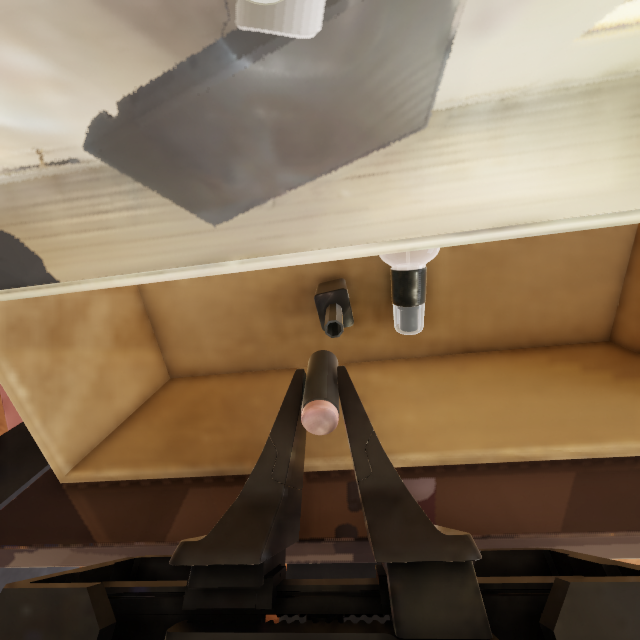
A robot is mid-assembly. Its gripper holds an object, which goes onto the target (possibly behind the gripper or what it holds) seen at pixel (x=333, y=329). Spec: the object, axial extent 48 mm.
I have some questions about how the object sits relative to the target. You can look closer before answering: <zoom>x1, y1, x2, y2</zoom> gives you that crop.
<zoom>270, 290, 400, 420</zoom>
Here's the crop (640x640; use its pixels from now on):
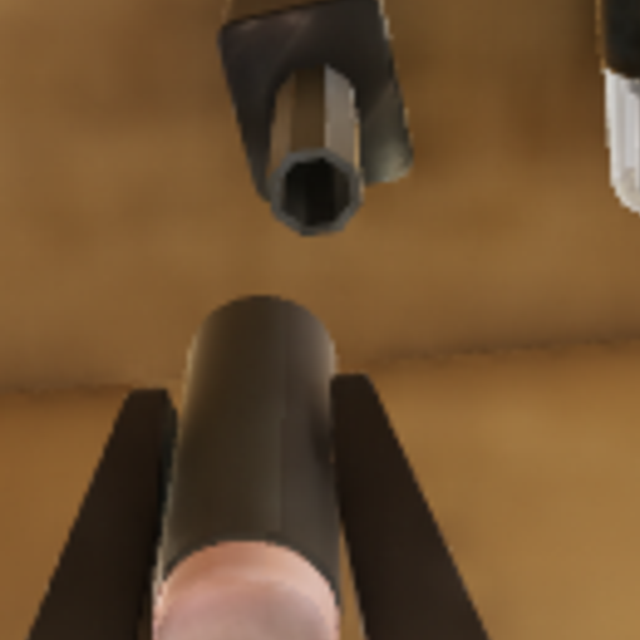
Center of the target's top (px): (314, 192)
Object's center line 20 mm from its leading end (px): (256, 459)
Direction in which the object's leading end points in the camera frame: [0.04, -0.35, 0.94]
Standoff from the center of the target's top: 25.1 mm
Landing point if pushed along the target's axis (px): (270, 270)
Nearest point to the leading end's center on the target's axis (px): (313, 273)

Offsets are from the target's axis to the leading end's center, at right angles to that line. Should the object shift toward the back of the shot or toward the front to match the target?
Toward the front

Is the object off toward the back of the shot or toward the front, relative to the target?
Toward the back

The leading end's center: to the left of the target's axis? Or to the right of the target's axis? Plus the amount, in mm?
5.3 mm left

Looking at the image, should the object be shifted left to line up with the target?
No
